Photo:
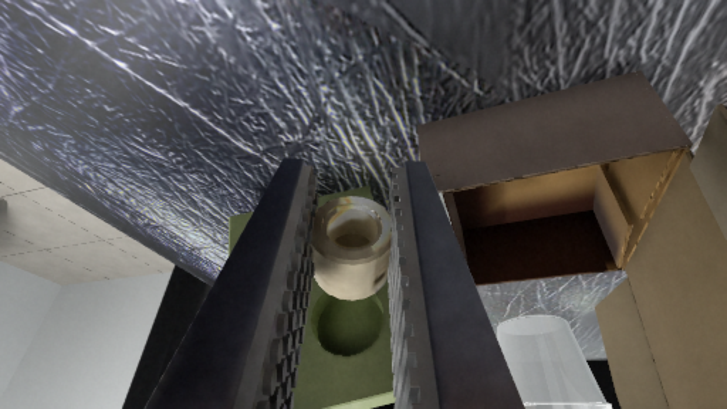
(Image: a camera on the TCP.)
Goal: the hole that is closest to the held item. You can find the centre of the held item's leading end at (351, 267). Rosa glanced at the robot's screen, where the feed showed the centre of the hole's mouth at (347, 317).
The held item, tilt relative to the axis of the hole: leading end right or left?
Left

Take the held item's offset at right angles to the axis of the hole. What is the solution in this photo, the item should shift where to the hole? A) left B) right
A

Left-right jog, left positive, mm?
5.7 mm

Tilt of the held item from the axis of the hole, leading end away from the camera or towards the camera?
Towards

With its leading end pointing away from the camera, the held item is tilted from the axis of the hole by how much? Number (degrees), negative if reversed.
-4

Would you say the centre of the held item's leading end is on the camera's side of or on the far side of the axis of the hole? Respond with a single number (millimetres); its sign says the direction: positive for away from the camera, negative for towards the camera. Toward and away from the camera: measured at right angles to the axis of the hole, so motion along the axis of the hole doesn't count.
+1.1

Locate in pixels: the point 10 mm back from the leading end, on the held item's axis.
(351, 243)

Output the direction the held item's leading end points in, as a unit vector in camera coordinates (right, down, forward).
[-0.03, 0.68, 0.74]

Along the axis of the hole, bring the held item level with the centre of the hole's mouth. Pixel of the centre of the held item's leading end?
(362, 307)

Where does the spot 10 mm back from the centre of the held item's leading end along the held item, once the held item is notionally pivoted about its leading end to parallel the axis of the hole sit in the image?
(346, 248)
